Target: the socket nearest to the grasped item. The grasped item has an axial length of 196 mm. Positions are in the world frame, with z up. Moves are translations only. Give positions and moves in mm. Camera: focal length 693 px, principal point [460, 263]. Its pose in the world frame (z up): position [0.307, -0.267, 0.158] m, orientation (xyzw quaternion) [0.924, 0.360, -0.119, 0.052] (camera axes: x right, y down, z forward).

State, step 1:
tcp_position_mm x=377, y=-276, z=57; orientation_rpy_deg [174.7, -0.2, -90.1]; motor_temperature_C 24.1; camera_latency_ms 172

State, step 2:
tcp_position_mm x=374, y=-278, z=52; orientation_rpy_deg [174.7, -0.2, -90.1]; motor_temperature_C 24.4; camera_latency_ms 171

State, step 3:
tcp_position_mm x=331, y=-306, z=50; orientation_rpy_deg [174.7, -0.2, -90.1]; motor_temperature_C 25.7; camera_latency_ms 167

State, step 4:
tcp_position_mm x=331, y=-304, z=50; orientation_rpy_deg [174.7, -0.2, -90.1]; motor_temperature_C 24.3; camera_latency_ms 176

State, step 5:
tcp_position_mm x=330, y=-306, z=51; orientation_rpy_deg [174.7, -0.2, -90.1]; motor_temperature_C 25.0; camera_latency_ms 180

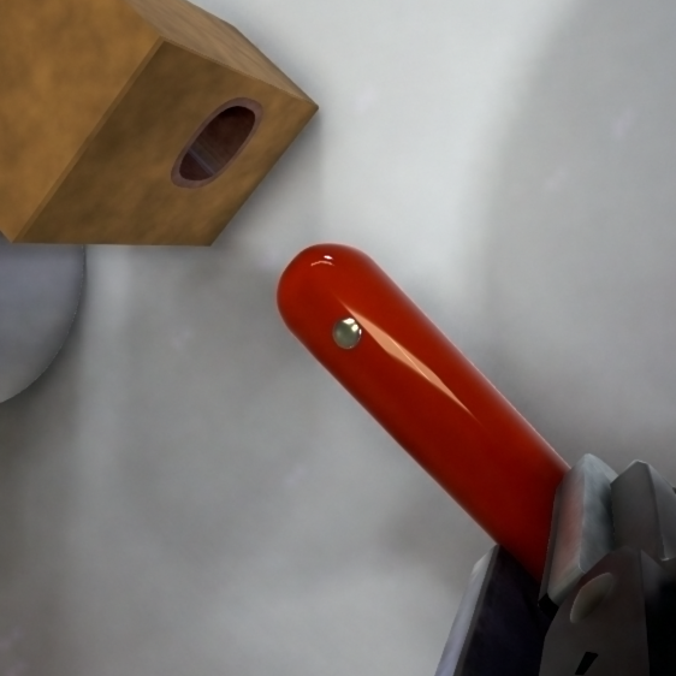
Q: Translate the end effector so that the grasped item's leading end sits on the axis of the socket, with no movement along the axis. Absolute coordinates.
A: x=330, y=-307, z=35
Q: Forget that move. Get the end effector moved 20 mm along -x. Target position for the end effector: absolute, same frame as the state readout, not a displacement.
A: x=310, y=-306, z=51
